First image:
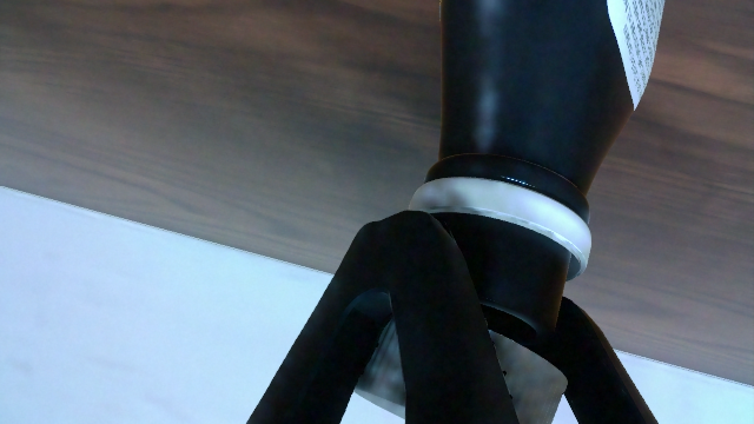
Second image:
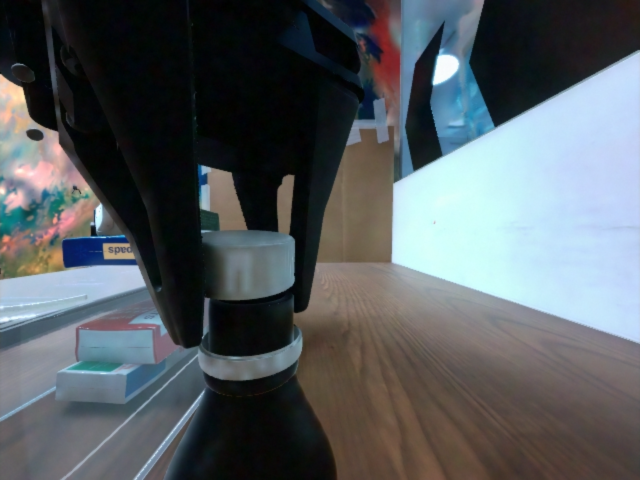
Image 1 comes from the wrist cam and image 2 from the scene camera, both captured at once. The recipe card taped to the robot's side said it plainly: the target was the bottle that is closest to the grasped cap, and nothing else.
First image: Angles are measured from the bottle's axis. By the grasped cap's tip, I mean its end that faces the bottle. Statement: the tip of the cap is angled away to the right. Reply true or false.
true
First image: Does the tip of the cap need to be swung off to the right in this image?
No.
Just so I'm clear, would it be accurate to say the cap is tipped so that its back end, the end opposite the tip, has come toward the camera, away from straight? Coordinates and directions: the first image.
No
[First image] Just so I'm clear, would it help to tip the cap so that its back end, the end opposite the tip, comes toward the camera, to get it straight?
Yes
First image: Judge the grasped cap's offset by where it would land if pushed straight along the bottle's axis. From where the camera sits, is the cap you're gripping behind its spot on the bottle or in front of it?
In front
